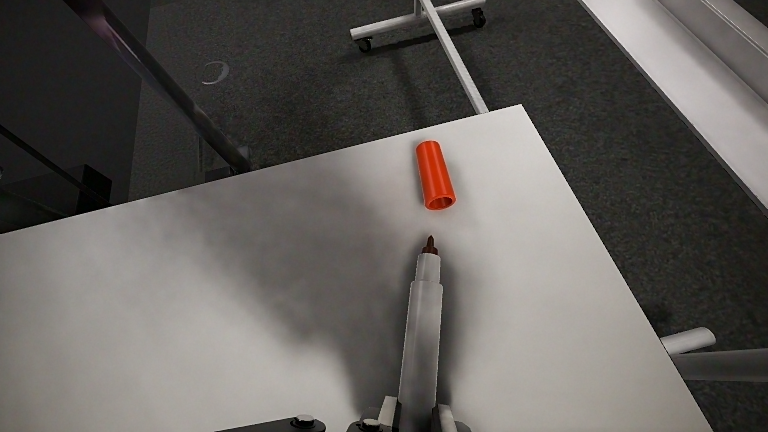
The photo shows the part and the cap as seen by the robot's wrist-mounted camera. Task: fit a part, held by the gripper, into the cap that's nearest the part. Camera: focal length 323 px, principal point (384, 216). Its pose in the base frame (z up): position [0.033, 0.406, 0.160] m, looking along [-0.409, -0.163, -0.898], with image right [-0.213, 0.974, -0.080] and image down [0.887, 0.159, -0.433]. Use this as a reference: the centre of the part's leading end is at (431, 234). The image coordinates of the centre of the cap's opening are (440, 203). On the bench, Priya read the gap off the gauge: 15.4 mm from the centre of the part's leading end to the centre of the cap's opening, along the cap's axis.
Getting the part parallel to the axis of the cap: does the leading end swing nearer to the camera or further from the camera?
Nearer

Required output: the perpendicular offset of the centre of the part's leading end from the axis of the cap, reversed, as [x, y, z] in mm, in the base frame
[-2.7, 7.5, 3.0]

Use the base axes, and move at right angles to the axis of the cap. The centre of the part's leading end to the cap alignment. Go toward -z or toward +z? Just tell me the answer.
+z

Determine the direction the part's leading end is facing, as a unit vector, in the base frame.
[-1.00, -0.07, -0.04]

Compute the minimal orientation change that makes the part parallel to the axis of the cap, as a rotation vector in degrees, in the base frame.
[-1, 2, 16]
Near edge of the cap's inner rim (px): (439, 198)
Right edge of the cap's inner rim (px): (452, 200)
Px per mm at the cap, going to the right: 1.9
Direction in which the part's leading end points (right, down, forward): [0.15, -0.88, 0.45]
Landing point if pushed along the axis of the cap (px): (425, 208)
